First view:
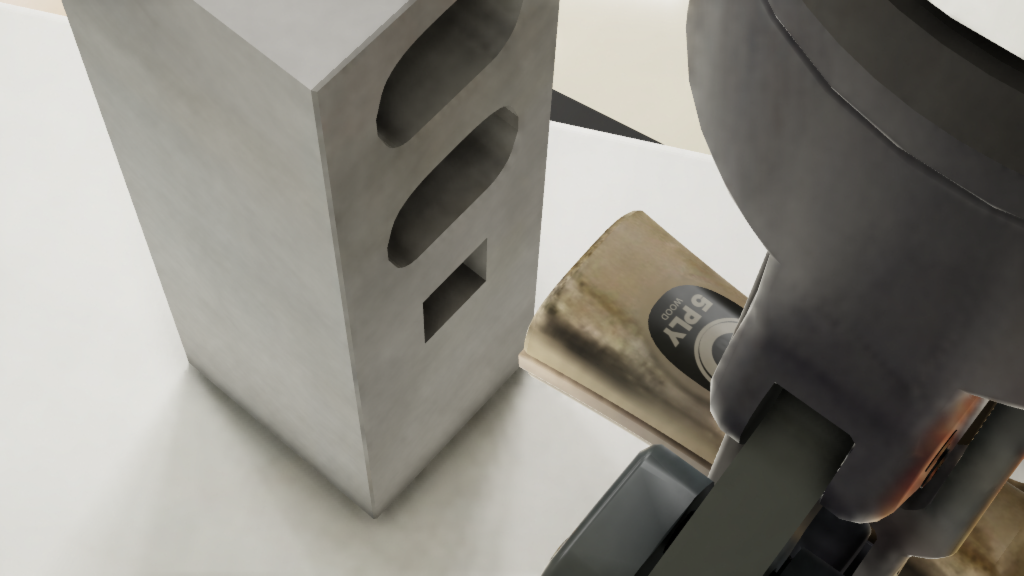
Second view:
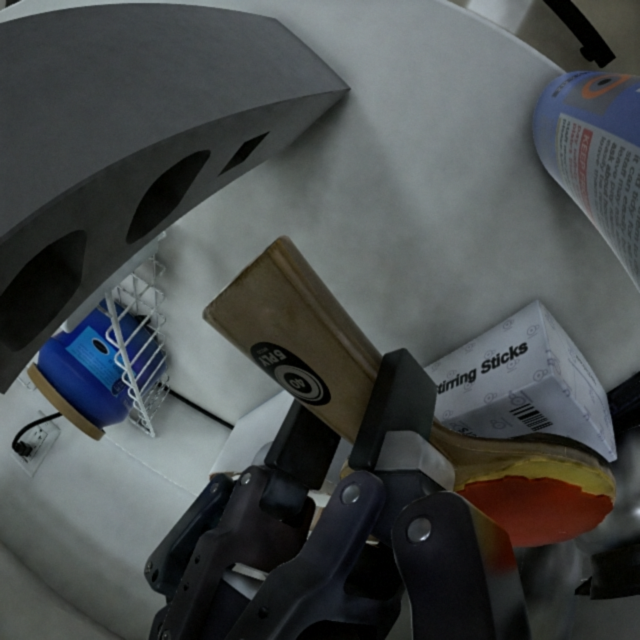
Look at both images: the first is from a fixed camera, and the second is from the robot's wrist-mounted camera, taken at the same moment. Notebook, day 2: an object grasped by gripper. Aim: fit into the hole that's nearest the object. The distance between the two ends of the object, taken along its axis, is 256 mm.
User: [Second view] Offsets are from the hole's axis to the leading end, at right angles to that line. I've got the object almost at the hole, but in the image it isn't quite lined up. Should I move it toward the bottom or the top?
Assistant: top
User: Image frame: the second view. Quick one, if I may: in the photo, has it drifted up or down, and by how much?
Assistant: Down, 0.6 mm
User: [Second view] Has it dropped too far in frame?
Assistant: Yes
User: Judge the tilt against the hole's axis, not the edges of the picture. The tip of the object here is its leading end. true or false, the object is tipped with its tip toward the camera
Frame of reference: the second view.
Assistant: false
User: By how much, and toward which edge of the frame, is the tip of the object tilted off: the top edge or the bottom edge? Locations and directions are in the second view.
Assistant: 3° toward the top edge
